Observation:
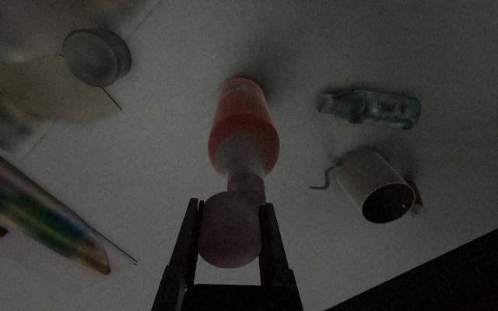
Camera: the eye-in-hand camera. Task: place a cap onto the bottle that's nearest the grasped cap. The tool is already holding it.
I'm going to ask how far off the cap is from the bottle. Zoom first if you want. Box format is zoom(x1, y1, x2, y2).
zoom(160, 150, 280, 270)
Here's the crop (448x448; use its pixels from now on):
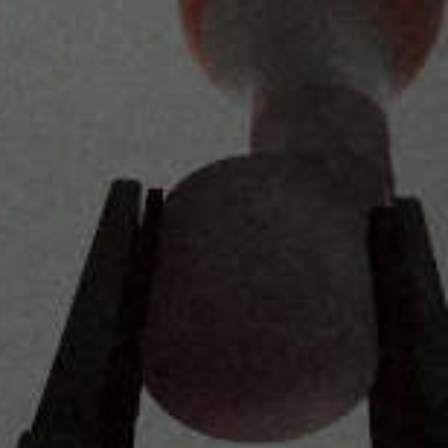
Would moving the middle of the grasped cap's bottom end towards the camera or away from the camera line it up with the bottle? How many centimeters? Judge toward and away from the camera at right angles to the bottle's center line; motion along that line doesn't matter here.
0.60 cm away
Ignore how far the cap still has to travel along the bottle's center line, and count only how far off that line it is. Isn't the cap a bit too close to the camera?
Yes
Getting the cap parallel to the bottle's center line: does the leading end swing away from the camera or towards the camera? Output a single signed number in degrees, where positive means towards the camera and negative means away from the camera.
0
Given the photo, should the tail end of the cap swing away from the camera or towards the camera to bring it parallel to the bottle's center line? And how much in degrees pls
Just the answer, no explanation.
0°
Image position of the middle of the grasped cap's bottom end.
[263, 241]
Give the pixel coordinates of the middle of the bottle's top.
[325, 207]
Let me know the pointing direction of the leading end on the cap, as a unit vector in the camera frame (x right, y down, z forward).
[-0.05, -0.48, 0.87]
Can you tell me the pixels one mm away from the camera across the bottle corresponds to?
4.8
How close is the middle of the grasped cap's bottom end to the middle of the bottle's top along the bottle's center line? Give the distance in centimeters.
1.37 cm
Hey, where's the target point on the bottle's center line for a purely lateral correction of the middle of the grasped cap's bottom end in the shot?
[329, 269]
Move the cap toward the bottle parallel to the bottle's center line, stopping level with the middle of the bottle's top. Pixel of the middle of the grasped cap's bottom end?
[264, 180]
